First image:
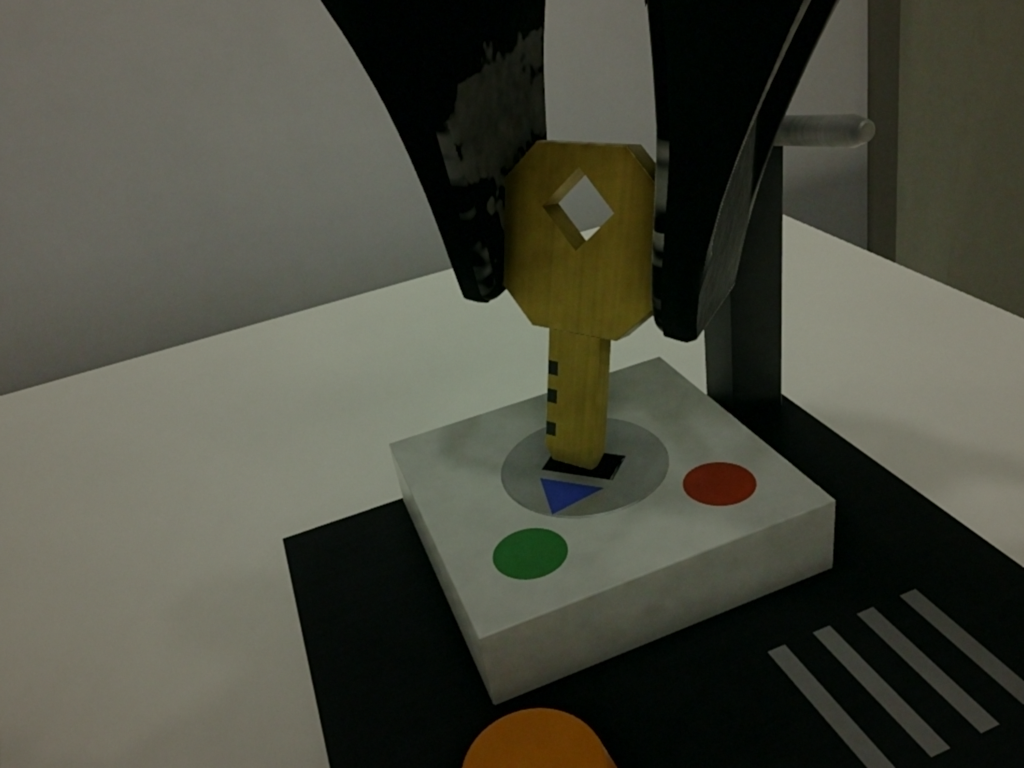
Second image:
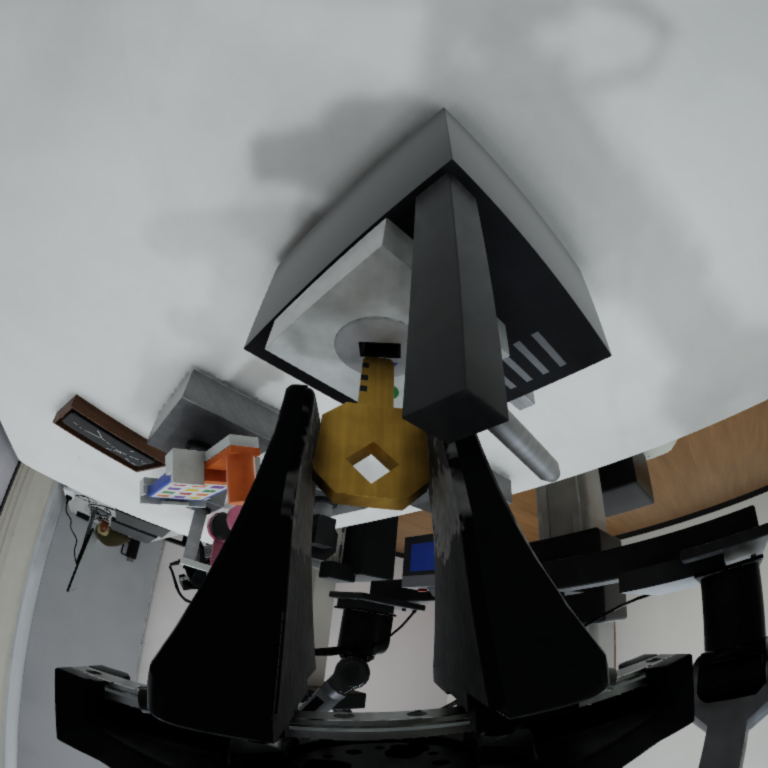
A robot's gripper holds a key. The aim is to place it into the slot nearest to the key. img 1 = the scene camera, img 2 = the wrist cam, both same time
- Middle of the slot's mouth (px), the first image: (583, 462)
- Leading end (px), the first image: (574, 463)
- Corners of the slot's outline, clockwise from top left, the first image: (558, 448), (621, 457), (610, 477), (546, 468)
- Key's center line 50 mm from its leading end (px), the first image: (586, 169)
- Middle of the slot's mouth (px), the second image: (380, 350)
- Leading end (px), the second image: (378, 359)
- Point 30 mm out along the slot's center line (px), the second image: (370, 432)
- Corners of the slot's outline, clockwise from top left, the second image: (360, 343), (398, 344), (398, 356), (362, 355)
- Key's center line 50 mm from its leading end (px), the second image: (370, 488)
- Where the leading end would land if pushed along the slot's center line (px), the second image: (378, 355)
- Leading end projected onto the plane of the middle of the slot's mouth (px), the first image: (575, 471)
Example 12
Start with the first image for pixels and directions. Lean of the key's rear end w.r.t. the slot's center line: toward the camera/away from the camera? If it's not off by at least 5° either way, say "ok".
Away
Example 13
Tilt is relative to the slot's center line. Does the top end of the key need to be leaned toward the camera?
Yes
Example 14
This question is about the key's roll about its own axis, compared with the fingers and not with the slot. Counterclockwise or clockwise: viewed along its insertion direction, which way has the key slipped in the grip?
It has slipped clockwise in the grip.
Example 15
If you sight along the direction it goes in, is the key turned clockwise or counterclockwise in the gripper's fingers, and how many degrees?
Clockwise, 6 degrees
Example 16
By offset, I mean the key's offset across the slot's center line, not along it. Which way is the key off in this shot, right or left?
It's off to the left.
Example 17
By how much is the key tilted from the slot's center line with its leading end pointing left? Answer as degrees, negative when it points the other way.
9
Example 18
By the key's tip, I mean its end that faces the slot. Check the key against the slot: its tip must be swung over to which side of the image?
Right
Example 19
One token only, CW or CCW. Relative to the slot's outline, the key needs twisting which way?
CCW
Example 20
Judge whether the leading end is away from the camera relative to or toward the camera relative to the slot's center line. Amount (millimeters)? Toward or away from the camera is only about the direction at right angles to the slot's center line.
Toward, 2.2 mm
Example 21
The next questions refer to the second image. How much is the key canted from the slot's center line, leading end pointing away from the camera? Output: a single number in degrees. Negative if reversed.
15
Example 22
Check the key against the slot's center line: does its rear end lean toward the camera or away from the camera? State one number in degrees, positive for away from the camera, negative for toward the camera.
-15
